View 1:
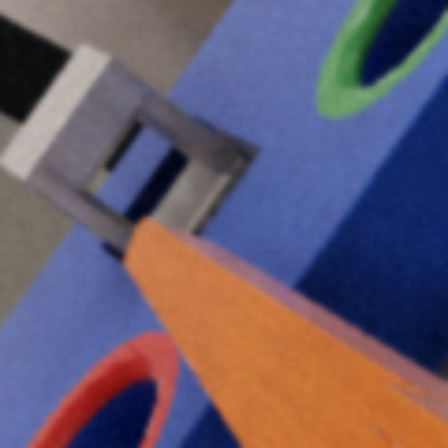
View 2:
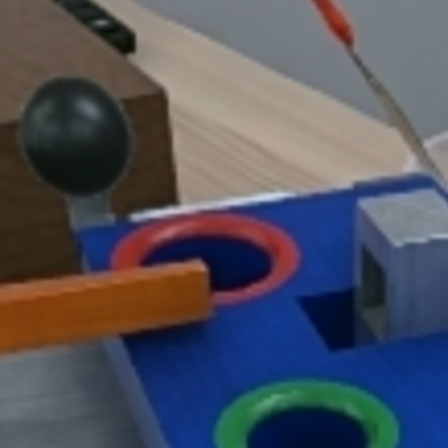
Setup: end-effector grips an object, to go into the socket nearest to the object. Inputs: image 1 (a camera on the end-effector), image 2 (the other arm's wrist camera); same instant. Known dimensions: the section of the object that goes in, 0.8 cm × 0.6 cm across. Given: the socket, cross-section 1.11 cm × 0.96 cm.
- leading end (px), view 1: (169, 254)
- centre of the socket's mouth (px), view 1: (155, 183)
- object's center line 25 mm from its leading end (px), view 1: (242, 303)
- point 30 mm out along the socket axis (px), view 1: (232, 233)
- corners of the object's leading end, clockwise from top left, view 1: (141, 214), (217, 243), (196, 294), (120, 265)
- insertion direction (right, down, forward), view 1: [-0.21, -0.19, 0.96]
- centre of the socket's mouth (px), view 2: (373, 292)
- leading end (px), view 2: (208, 288)
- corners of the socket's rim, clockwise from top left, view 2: (363, 245), (385, 274), (383, 338), (362, 309)
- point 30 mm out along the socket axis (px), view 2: (196, 323)
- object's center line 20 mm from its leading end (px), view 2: (83, 309)
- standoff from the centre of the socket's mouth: 26 mm
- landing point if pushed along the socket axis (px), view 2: (362, 262)
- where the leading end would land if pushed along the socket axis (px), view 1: (107, 208)

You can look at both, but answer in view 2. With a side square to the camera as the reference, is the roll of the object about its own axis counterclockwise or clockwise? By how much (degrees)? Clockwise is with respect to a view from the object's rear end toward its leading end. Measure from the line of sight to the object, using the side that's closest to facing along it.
Unclear from this view: probably between 42° clockwise and 5° clockwise. A closer look or another angle would help.

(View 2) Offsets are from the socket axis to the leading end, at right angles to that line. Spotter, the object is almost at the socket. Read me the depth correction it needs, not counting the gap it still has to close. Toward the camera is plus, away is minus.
+3 mm

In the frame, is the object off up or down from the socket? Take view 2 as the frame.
up

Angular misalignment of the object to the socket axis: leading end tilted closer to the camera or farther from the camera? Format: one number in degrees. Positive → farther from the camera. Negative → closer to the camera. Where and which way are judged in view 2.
1

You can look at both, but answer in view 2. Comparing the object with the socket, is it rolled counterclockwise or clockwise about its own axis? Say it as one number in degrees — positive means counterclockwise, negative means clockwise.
14
